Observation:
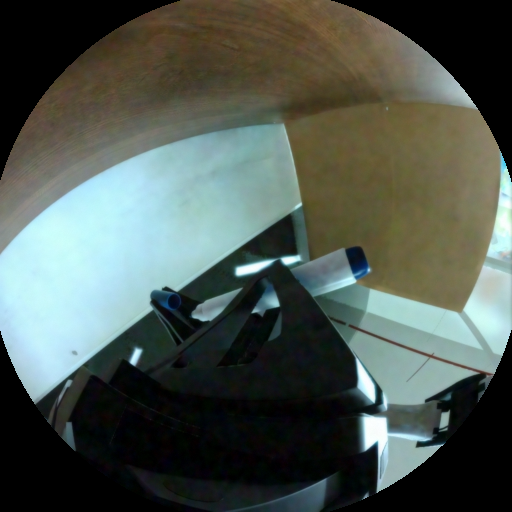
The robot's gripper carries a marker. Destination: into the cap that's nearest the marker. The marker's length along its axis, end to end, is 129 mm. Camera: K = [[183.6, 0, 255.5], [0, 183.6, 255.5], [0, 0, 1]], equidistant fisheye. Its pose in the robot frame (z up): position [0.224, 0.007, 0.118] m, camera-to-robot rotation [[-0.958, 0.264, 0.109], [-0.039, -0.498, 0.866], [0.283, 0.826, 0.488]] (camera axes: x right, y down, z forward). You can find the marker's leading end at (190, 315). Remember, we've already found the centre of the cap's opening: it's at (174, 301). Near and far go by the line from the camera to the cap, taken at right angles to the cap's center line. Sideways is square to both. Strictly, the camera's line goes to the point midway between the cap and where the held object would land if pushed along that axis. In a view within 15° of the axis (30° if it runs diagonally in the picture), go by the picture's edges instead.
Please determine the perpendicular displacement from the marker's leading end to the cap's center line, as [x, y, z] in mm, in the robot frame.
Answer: [-1.9, 4.3, -6.8]

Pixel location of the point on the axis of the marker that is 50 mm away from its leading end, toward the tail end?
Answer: (233, 304)

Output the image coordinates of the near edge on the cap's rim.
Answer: (168, 299)

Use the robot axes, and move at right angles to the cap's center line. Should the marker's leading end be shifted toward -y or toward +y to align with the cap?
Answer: +y

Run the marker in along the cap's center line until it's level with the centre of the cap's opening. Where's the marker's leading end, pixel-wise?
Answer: (175, 310)

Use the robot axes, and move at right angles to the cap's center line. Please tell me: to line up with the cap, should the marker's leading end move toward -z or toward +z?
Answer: -z

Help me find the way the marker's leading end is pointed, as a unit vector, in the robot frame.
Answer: [0.90, 0.29, 0.33]

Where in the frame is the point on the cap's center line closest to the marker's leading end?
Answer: (189, 306)

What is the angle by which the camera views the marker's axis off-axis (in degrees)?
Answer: 33 deg

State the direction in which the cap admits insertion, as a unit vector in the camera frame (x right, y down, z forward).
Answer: [-0.84, 0.04, 0.55]

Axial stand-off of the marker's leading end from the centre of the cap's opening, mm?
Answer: 23.7 mm

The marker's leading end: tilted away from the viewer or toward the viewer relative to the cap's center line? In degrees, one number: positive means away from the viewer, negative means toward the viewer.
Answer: 8

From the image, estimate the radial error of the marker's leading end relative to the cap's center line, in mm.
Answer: 8.3 mm
